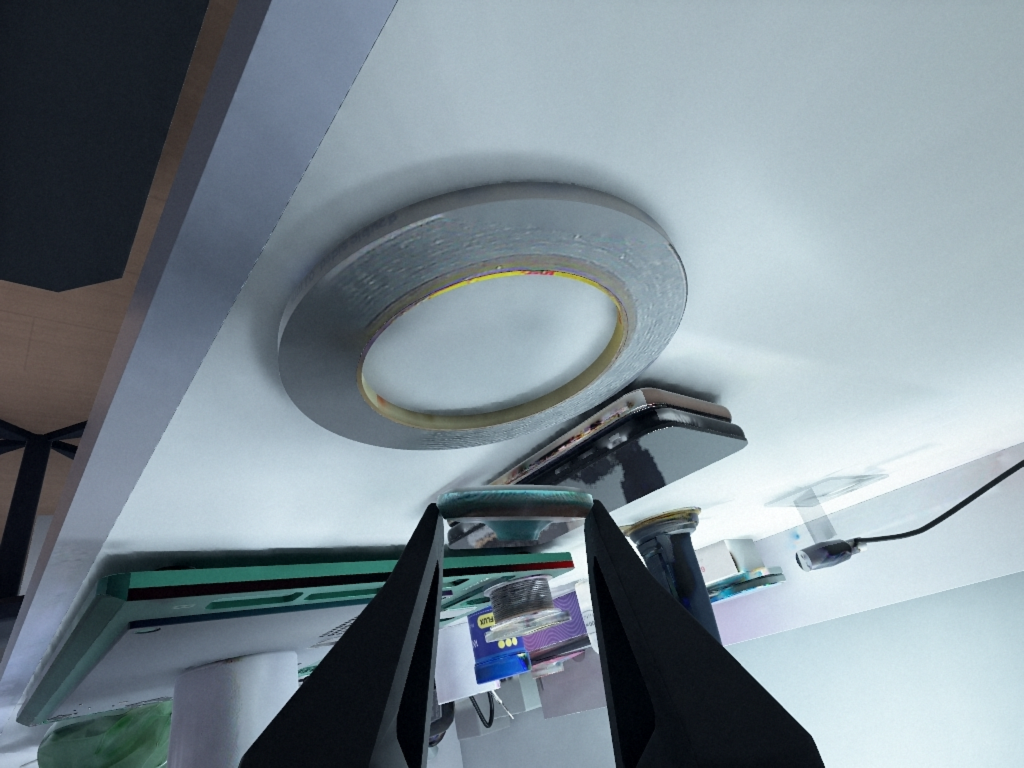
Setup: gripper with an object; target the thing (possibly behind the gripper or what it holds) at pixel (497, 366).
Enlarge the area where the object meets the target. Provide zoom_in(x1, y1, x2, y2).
zoom_in(200, 80, 670, 550)
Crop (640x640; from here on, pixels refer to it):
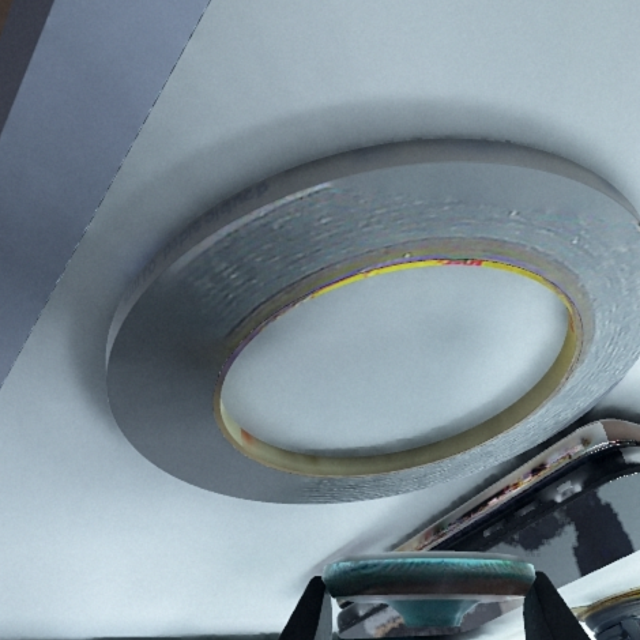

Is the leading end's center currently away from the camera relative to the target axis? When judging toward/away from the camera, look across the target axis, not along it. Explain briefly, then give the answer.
Leading end at (428, 557), target at (404, 390)
Gap along the axis ≈ 35.2 mm
Pushed straight in, it lands at (392, 414)
Its miss has a component of 20.5 px away from the camera
Scale that way ≈ 2.25 px/mm
Offset = 20.5 / 2.25 = 9.1 mm
Answer: Yes

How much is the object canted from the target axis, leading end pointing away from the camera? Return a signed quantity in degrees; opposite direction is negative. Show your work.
If it were straight, the object would be seen about 72° from end-on
It's seen about 85° from end-on
Its back end leans 85 - 72 = 13° away from the camera, so its leading end points toward the camera
Answer: -13

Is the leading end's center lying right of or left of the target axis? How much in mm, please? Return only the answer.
4.0 mm left

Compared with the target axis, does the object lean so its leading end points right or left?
Right

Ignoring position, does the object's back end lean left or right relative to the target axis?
Left

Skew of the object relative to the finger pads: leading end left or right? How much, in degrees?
1° right

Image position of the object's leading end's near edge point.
(418, 547)

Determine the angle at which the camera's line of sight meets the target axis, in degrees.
58

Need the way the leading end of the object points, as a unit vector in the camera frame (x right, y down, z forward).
[-0.01, -0.96, 0.28]

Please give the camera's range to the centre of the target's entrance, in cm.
15.6 cm
